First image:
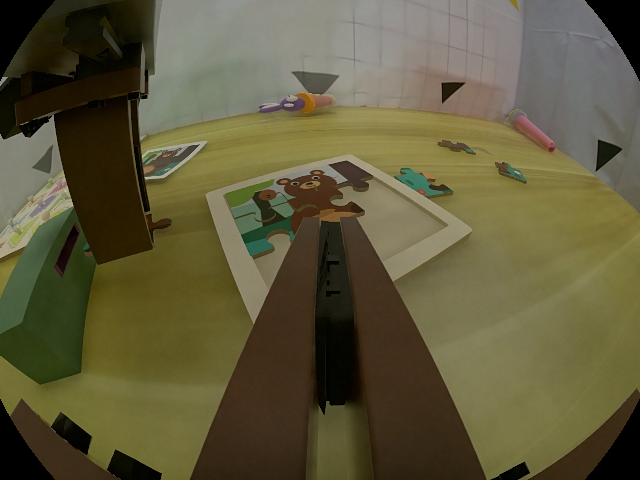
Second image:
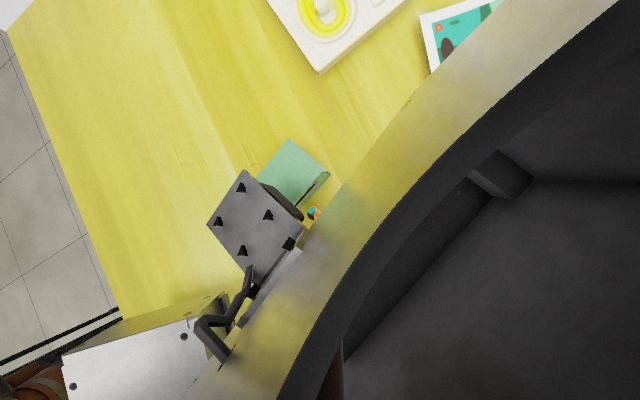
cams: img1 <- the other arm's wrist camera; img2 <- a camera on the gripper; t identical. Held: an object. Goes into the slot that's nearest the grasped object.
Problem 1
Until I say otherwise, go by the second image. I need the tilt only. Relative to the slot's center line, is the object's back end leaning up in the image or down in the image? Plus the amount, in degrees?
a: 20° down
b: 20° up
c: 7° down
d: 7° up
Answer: d
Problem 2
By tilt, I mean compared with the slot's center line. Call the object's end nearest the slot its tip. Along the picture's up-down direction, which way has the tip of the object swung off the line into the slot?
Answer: Downward
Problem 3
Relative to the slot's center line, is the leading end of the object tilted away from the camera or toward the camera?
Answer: toward
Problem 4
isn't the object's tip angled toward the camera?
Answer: yes
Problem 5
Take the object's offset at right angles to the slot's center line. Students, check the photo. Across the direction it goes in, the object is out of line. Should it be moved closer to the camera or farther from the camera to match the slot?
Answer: Closer
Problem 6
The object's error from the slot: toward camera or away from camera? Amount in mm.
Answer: Away from camera, 5 mm.
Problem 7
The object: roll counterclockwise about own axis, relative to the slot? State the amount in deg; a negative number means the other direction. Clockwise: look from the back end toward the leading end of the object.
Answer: 0
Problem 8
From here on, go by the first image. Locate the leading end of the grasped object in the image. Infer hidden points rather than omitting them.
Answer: (84, 250)
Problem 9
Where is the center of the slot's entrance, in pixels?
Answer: (68, 247)
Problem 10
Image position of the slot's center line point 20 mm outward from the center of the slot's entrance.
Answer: (97, 232)
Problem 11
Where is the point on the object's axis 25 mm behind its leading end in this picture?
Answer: (126, 236)
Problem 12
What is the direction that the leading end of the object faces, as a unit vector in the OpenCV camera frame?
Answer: [-0.81, 0.26, -0.52]
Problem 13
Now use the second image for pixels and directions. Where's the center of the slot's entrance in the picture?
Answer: (299, 200)
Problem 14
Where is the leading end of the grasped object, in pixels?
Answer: (308, 209)
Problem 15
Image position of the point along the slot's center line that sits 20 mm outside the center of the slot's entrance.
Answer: (319, 220)
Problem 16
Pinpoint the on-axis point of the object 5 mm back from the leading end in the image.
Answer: (314, 213)
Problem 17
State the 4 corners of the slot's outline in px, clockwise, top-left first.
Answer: (313, 183), (315, 184), (286, 216), (283, 217)
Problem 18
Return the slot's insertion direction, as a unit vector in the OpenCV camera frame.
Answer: [-0.71, -0.69, 0.14]
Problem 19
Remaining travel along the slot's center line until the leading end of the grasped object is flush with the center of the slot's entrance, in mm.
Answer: 8 mm
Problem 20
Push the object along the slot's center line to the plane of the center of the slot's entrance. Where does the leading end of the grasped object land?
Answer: (300, 201)
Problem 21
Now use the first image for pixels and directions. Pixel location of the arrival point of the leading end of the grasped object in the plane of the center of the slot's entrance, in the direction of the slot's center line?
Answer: (72, 256)
